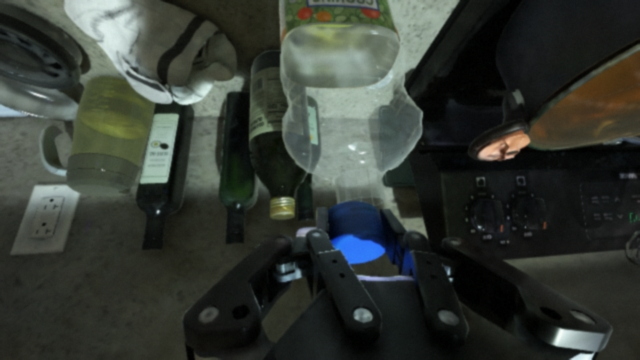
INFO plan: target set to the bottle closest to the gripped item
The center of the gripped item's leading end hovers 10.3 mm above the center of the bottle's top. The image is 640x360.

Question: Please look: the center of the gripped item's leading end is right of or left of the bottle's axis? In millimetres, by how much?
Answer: Left, 8.7 mm
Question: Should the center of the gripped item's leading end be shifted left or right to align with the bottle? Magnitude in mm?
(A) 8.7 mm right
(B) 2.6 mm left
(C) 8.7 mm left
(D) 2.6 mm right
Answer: A
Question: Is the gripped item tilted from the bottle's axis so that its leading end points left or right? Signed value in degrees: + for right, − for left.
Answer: 0
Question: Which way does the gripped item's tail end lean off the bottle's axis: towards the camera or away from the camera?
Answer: Towards
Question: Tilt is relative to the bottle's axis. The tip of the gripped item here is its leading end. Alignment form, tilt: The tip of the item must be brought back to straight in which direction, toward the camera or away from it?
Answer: The tip must be brought back 25° toward the camera.
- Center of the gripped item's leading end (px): (351, 217)
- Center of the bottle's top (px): (361, 203)
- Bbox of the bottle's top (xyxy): [337, 196, 385, 209]
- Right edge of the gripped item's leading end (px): (379, 214)
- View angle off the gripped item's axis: 55°
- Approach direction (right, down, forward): [-0.08, -0.94, 0.34]
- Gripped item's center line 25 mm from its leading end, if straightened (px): (355, 252)
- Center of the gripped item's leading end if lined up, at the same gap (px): (363, 216)
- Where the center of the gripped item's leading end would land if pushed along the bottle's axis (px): (349, 204)
